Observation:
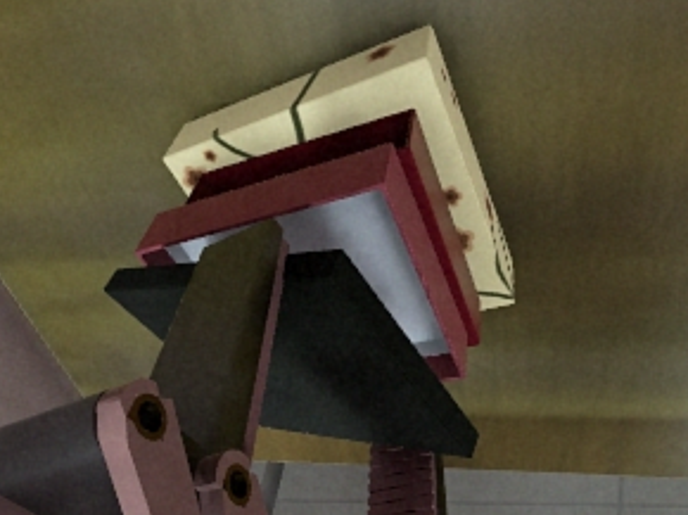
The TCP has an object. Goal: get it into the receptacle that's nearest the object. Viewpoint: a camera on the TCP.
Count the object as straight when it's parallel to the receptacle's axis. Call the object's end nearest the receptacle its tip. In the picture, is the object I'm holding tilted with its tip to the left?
No
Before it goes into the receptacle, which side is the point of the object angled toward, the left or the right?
It's angled toward the right.
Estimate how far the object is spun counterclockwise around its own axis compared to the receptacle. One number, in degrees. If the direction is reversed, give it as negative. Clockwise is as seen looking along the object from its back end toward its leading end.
5
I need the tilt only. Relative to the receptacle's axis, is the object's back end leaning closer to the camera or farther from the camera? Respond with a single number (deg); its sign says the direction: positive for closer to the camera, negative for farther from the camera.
-16
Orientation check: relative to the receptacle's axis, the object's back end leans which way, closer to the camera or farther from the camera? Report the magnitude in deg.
Farther, 16°
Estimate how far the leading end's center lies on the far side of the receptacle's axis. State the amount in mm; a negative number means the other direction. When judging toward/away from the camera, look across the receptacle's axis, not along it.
-17.3
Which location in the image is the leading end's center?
[297, 350]
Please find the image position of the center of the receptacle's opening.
[305, 317]
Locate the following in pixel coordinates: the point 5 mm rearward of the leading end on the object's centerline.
[289, 365]
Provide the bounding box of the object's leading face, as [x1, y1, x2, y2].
[116, 246, 480, 433]
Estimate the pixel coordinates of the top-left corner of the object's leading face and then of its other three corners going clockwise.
[116, 267], [343, 246], [480, 433], [270, 408]
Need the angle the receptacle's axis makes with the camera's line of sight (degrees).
47°
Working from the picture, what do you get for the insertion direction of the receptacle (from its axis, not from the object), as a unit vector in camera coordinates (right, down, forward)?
[0.17, -0.71, 0.68]
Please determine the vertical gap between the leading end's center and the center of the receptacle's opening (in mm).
29.2 mm
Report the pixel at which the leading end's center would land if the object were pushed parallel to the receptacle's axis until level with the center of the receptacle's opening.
[316, 280]
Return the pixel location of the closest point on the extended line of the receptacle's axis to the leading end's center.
[287, 386]
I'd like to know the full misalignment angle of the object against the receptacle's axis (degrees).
19°
